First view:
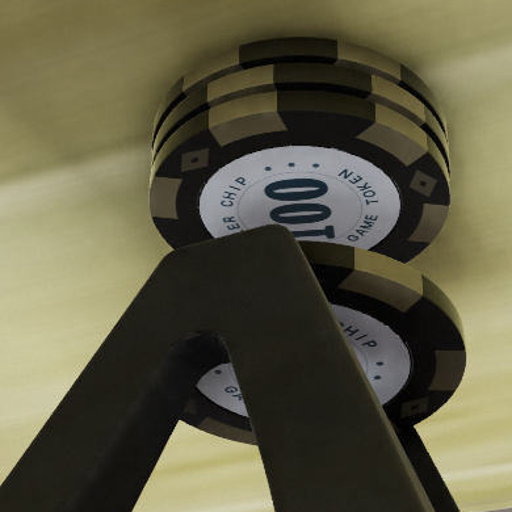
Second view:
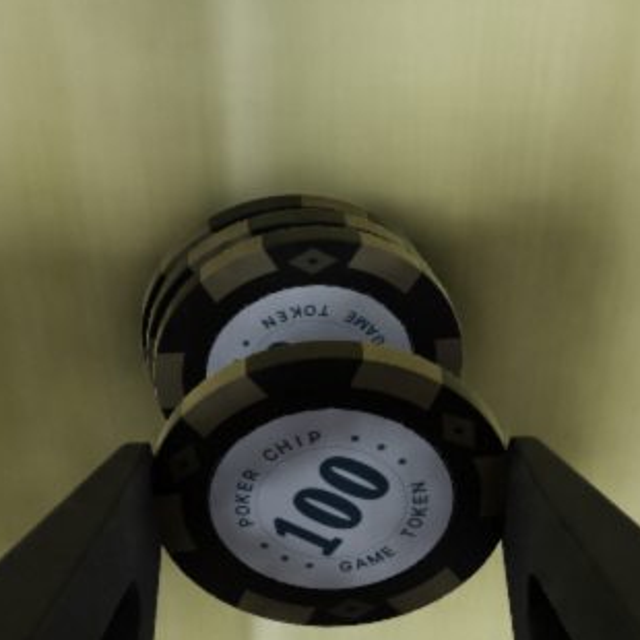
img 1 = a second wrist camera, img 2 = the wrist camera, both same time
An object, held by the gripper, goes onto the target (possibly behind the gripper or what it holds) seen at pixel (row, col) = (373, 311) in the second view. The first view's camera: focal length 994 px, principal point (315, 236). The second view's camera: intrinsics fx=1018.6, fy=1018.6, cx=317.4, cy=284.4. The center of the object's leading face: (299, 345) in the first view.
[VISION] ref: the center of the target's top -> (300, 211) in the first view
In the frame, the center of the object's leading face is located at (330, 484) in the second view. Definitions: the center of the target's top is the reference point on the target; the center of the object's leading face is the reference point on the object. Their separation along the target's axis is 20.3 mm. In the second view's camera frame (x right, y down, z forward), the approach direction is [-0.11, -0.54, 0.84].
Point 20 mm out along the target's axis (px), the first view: (300, 343)
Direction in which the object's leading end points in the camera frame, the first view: [0.01, -0.76, 0.65]
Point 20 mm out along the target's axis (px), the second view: (329, 481)
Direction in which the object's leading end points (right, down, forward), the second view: [-0.01, -0.53, 0.85]
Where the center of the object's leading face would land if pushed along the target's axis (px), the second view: (311, 375)
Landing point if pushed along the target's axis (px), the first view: (298, 212)
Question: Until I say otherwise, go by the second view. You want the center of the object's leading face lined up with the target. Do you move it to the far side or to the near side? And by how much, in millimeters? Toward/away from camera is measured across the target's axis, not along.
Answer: 0 mm
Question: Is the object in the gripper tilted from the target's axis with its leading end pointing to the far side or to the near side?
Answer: Far side
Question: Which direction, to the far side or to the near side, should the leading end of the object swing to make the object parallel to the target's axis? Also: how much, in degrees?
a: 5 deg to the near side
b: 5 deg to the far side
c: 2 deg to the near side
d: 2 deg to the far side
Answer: c
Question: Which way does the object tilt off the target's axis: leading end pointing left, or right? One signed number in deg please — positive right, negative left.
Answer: +6
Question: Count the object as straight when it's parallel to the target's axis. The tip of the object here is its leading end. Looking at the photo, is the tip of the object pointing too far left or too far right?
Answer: It's pointing too far right.
